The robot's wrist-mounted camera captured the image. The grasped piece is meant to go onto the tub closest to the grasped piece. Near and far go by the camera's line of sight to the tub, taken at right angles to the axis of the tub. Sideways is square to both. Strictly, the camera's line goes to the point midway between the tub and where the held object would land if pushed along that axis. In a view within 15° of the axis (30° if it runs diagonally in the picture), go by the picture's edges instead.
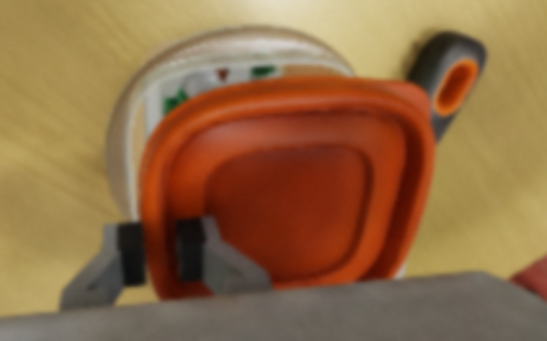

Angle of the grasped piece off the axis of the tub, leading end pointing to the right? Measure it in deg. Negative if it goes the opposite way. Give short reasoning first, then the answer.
Leading end at (283, 205)
10 mm back along its center line: (292, 221)
If it were straight, that would be at (292, 222)
The difference has a component of 0.2 px to the left
At about 2.6 px/mm, that's 0.2 / 2.6 = 0.1 mm
Its rear end leans asin(0.1 / 10) = 1° that way, so its leading end points to the right
Final answer: 1

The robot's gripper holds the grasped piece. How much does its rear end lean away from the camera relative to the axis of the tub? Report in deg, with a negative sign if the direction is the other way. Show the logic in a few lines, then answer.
Leading end at (283, 205)
10 mm back along its center line: (292, 221)
If it were straight, that would be at (292, 222)
The difference has a component of 1.2 px nearer to the camera
At about 1.81 px/mm, that's 1.2 / 1.81 = 0.7 mm
Its rear end leans asin(0.7 / 10) = 4° that way, so its leading end points further from the camera
Final answer: -4

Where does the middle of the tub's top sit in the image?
(244, 172)

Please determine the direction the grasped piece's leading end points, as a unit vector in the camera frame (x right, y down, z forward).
[-0.11, -0.48, 0.87]

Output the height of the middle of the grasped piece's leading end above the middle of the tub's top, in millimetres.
25.6

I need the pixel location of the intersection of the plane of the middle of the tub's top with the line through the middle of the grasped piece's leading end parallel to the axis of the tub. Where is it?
(263, 170)
